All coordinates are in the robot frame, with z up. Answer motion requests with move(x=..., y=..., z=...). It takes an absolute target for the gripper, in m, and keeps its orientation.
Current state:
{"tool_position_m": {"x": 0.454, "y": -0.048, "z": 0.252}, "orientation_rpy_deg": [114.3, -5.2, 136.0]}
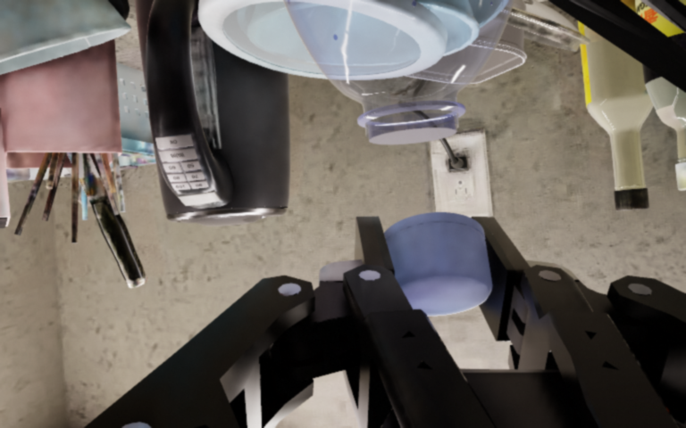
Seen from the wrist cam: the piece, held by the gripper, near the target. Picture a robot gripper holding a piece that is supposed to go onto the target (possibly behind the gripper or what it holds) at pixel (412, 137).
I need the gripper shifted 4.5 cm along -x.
move(x=0.409, y=-0.048, z=0.252)
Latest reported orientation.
[114.3, -5.2, 136.0]
